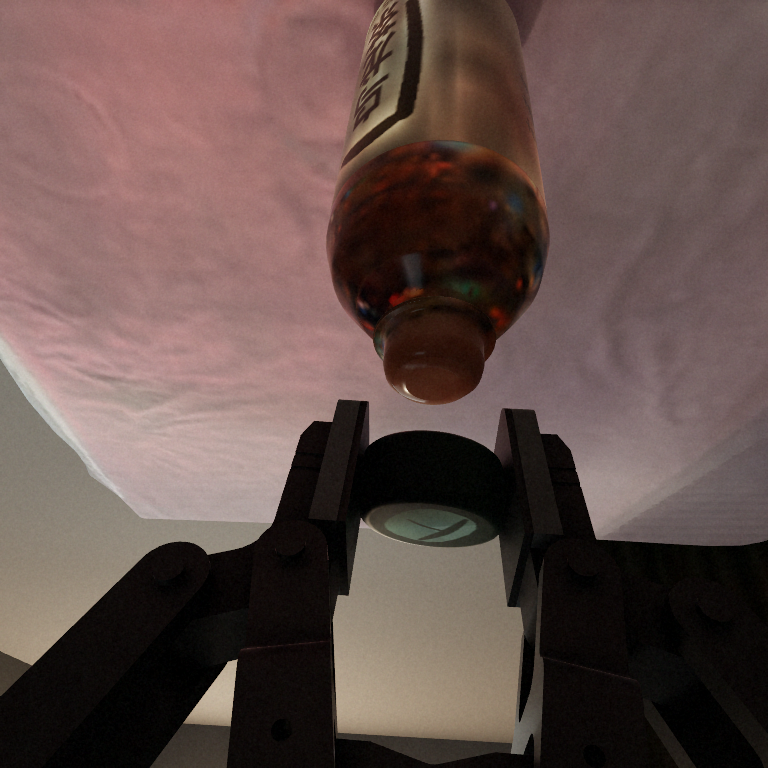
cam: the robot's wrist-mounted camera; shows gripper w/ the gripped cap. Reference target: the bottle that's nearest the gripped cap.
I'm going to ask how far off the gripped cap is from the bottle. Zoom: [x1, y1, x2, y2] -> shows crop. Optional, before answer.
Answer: [360, 300, 680, 620]
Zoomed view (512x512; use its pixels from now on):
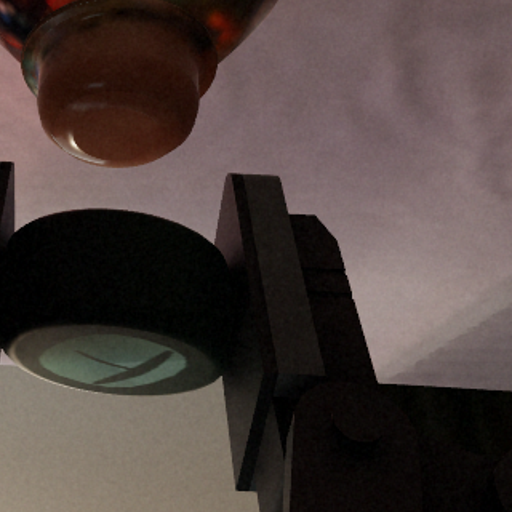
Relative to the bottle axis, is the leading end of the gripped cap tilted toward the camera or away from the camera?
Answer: Toward
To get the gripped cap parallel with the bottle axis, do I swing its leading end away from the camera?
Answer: Yes
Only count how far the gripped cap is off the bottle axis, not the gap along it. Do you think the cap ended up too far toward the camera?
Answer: Yes
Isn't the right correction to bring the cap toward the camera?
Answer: No
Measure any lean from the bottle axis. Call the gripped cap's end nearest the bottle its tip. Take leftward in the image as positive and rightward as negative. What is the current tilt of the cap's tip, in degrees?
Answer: -2.1°
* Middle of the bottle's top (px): (117, 135)
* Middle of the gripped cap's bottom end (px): (115, 254)
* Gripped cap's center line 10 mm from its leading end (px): (112, 322)
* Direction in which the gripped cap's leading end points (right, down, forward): [0.09, -0.84, 0.54]
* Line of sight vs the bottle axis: 52.8°
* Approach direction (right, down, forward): [0.05, -0.80, 0.60]
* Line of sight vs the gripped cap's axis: 64.2°
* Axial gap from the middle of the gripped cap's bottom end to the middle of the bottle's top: 23.9 mm
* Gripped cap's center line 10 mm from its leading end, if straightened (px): (115, 320)
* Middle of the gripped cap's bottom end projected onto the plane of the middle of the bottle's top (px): (115, 119)
